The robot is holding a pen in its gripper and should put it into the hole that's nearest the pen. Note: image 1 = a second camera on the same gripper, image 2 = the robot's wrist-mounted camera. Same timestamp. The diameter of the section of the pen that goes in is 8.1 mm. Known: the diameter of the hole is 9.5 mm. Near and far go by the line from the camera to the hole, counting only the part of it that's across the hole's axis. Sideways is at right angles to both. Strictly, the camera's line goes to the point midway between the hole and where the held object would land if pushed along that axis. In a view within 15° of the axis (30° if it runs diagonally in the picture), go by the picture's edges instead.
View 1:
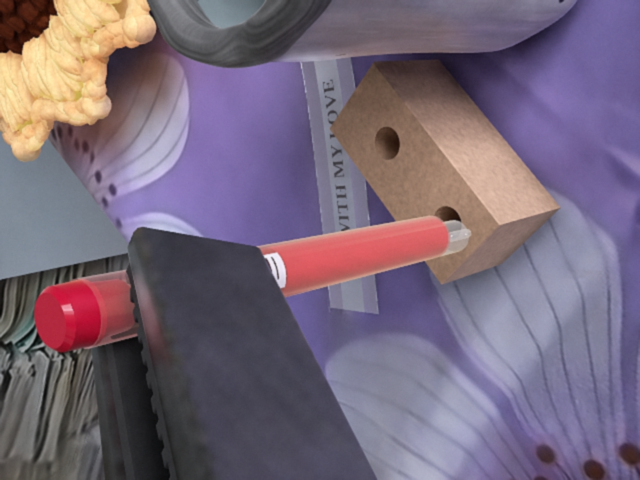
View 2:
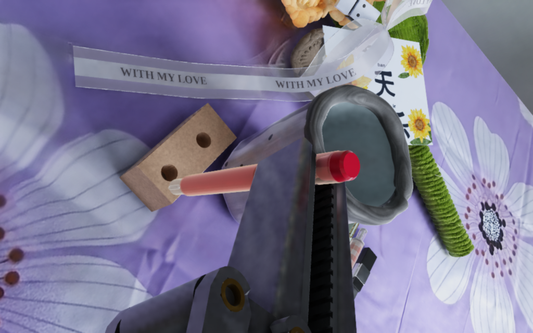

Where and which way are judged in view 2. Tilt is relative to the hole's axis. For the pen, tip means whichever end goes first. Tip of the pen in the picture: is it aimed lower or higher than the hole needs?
higher
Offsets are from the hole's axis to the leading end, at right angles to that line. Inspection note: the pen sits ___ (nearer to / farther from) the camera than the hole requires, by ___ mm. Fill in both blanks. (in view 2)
Nearer to, 5.3 mm
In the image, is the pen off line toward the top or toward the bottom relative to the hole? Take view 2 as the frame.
Toward the bottom
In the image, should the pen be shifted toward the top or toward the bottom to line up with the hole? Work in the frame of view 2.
Toward the top
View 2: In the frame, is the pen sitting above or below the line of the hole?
Below
